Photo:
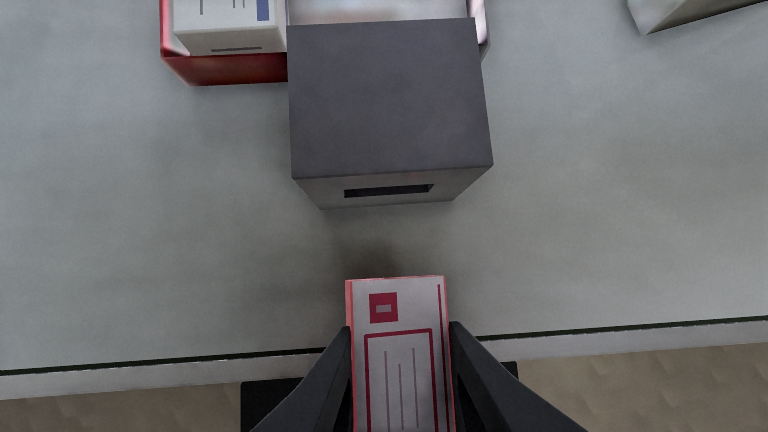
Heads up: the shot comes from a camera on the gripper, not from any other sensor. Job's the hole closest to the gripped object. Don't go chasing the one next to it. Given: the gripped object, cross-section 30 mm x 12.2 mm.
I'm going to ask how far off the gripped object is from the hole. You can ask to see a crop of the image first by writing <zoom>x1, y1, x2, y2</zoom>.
<zoom>180, 62, 550, 432</zoom>
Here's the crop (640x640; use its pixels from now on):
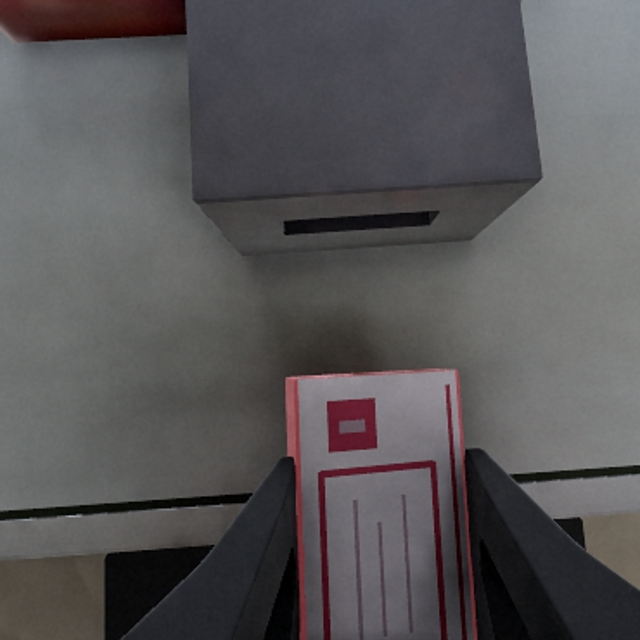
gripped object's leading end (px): x=370, y=373
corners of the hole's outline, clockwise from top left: x=279, y=220, x=441, y=210, x=429, y=225, x=284, y=235
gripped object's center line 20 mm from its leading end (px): x=375, y=486
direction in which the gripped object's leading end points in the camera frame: [-0.05, -0.99, 0.14]
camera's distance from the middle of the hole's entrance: 12.3 cm
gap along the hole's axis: 30 mm
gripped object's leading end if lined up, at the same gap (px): x=371, y=372
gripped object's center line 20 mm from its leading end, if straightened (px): x=379, y=486
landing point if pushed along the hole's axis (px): x=357, y=216
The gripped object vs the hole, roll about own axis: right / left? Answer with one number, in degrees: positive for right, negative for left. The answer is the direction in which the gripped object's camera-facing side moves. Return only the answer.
11
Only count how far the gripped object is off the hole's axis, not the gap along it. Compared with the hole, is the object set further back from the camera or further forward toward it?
Further forward
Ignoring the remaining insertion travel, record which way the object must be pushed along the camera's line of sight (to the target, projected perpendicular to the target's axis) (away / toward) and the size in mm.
Away, 6 mm
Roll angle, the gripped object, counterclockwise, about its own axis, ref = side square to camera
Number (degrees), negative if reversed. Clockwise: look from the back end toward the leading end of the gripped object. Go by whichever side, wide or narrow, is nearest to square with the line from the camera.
-15
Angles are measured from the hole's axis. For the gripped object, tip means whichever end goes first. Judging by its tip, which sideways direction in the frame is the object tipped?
Right
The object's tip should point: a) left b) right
a
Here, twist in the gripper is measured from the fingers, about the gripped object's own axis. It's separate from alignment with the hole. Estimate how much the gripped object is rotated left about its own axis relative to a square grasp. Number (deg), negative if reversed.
-15
